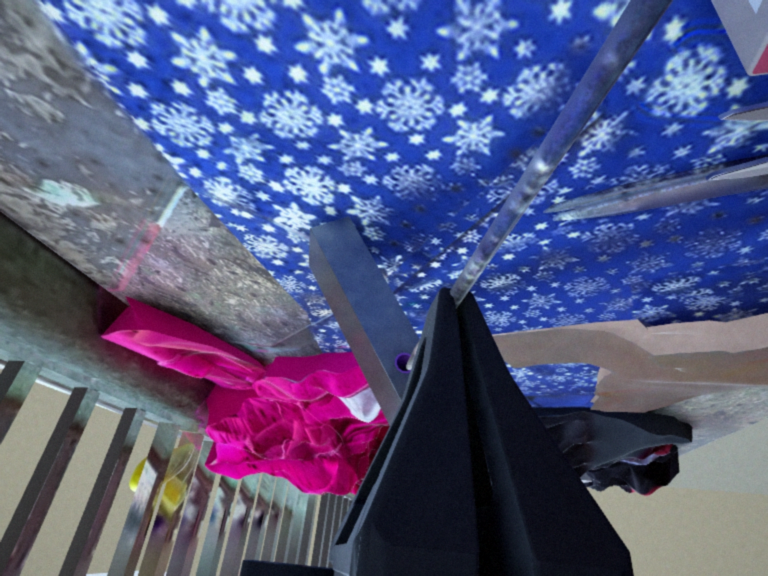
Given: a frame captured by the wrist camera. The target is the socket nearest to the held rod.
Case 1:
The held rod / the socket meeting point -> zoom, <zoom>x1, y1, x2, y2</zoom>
<zoom>350, 320, 450, 420</zoom>
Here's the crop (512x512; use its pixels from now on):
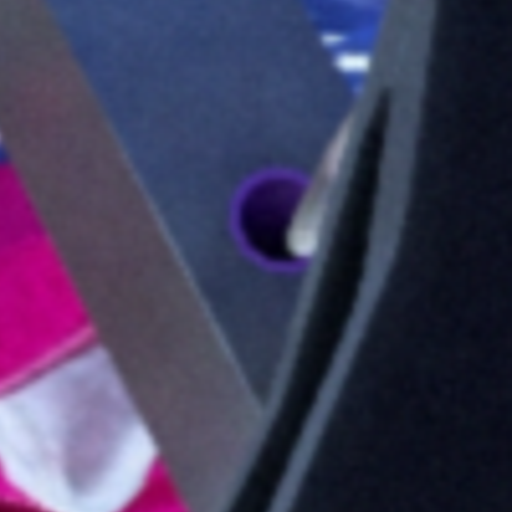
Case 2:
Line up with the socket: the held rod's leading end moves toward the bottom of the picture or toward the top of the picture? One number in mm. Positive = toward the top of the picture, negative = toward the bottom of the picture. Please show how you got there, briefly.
Leading end at [300, 243], socket at [282, 219]
Gap along the axis ≈ 14.4 mm
Pushed straight in, it lands at [265, 295]
Its miss has a component of 76.7 px toward the bottom of the picture
Scale that way ≈ 10.8 px/mm
Offset = 76.7 / 10.8 = 7.1 mm
Final answer: 7.1
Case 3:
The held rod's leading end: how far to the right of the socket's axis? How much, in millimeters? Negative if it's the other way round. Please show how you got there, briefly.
Leading end at [300, 243], socket at [282, 219]
Gap along the axis ≈ 14.4 mm
Pushed straight in, it lands at [265, 295]
Its miss has a component of 18.7 px to the left
Scale that way ≈ 10.97 px/mm
Offset = 18.7 / 10.97 = 1.7 mm
Final answer: -1.7
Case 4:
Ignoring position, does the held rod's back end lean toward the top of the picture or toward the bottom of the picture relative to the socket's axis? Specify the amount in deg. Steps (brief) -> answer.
Leading end at [300, 243]
10 mm back along its center line: [326, 202]
If it were straight, that would be at [327, 202]
The difference has a component of 0.3 px toward the top of the picture
At about 12.04 px/mm, that's 0.3 / 12.04 = 0.0 mm
Its back end leans asin(0.0 / 10) = 0° that way
Final answer: 0°
